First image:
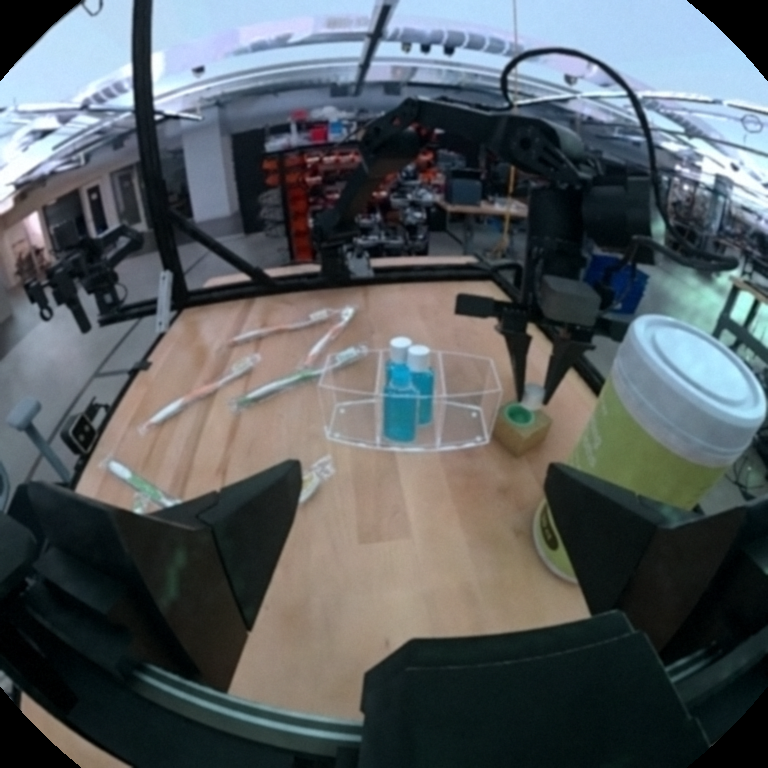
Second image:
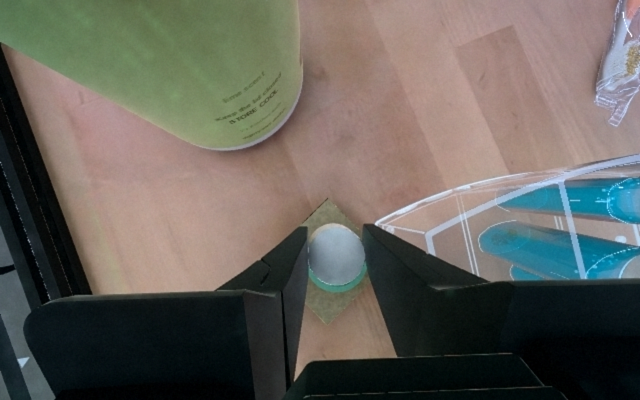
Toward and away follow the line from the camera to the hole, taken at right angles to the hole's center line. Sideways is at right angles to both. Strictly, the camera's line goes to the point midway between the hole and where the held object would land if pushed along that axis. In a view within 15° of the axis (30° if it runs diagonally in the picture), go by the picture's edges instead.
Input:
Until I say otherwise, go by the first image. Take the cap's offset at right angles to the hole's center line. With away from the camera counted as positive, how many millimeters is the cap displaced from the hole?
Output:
-9.2 mm
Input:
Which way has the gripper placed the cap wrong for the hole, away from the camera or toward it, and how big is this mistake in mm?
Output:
Toward the camera, 9.2 mm.
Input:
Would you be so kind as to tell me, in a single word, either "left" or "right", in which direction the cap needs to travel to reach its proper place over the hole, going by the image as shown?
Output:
left
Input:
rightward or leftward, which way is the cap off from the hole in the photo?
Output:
rightward
